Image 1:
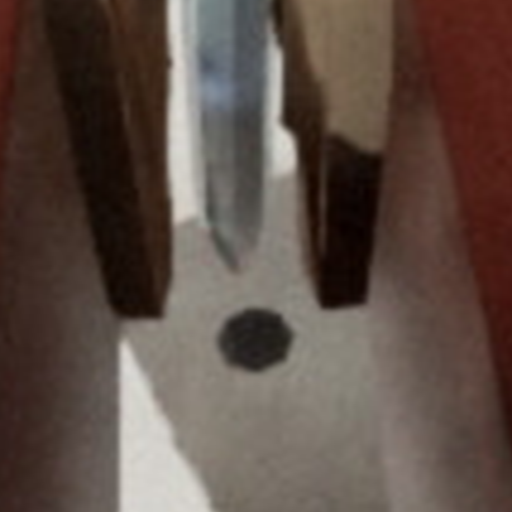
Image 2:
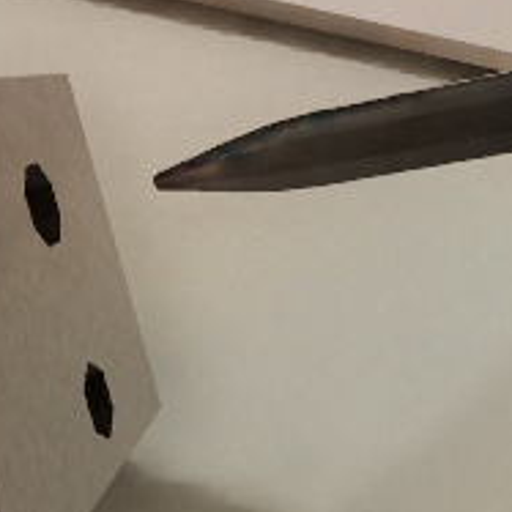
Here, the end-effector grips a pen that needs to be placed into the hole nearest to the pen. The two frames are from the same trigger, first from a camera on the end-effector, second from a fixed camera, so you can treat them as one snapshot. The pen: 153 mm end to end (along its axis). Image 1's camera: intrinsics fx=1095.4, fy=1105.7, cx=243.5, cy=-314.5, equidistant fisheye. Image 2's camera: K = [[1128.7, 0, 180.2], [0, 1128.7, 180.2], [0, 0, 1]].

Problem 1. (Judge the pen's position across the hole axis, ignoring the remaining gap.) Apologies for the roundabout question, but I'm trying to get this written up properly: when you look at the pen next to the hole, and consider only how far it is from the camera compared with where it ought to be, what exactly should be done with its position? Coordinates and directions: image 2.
Move it closer to the camera
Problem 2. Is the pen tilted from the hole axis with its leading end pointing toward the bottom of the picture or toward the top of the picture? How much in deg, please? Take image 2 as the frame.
3° up
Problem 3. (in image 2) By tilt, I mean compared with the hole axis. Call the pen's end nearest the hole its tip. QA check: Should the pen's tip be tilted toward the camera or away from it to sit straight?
The tip should be tilted 10° toward the camera.
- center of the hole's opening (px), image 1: (255, 339)
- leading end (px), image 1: (238, 270)
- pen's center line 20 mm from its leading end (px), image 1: (232, 183)
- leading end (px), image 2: (154, 182)
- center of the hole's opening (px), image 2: (43, 204)
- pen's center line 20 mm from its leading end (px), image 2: (339, 144)
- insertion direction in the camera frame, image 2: [-0.94, 0.25, 0.21]
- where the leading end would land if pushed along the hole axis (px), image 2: (53, 209)
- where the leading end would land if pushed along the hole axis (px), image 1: (252, 320)
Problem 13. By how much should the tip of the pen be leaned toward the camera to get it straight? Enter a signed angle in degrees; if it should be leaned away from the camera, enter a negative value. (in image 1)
10°
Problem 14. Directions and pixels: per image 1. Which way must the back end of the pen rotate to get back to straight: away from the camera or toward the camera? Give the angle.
Away from the camera, 10°
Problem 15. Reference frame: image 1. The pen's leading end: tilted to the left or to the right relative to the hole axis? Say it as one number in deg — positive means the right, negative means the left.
-5
